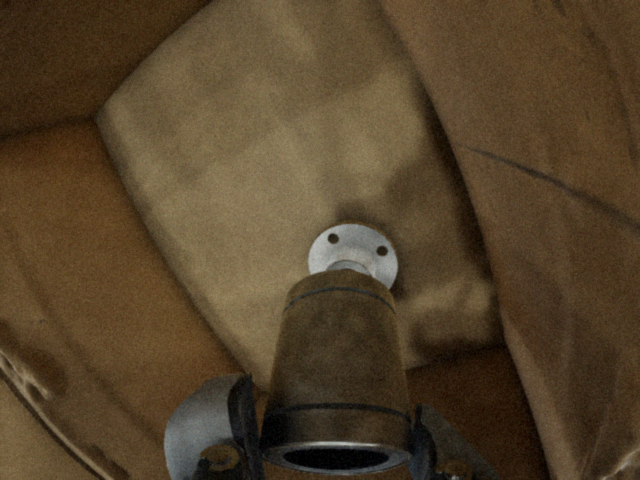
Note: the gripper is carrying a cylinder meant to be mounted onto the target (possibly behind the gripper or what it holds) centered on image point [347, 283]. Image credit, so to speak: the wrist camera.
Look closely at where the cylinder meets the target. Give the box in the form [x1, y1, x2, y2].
[130, 140, 470, 480]
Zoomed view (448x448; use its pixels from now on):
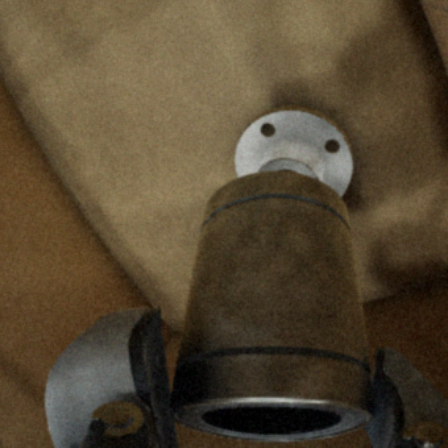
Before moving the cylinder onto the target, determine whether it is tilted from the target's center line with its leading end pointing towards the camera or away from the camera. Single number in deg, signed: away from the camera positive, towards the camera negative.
-10
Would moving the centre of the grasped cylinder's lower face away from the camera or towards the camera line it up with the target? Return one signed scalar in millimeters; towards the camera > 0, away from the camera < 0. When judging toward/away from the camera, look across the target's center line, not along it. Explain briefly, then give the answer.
Leading end at (275, 224), target at (286, 189)
Gap along the axis ≈ 27.1 mm
Pushed straight on, it lands at (286, 186)
Its miss has a component of 3.4 px towards the camera
Scale that way ≈ 2.07 px/mm
Offset = 3.4 / 2.07 = 1.6 mm
=> -1.6
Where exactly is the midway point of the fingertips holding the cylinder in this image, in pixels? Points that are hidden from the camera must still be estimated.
(268, 364)
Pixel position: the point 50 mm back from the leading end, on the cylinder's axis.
(273, 357)
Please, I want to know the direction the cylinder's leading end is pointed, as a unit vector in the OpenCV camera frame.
[0.05, -0.58, 0.81]
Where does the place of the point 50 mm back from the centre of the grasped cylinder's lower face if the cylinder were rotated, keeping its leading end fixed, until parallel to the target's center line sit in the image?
(241, 335)
